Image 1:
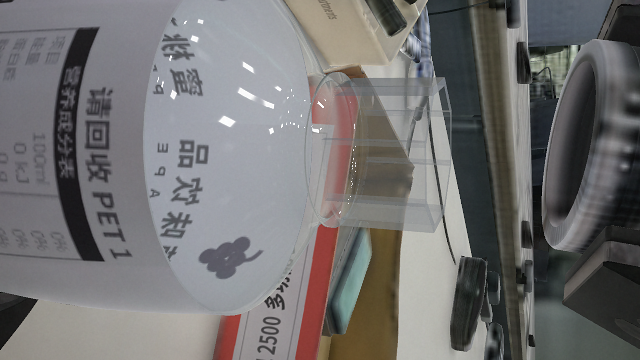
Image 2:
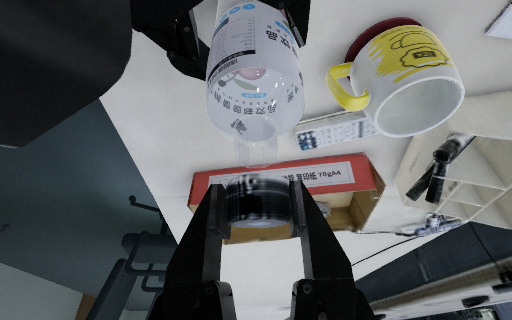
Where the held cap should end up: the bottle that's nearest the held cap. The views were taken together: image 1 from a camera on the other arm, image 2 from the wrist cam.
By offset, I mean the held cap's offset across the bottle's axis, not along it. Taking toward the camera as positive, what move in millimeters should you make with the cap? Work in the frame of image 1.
-3.3 mm
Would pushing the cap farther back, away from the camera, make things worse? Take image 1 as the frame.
No
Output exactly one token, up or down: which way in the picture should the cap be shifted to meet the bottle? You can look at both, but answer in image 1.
down
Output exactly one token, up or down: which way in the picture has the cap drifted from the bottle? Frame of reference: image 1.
up
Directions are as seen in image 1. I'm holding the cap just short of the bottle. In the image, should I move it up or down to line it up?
down
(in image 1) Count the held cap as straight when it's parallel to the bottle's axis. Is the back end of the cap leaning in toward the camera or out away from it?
away
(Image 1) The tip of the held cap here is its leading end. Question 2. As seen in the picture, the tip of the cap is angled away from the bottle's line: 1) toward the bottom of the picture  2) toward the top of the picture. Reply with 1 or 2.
2
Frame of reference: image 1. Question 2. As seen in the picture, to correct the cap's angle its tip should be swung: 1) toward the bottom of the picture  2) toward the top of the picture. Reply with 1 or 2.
1
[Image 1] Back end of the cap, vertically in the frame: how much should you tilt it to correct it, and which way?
7.0°, up
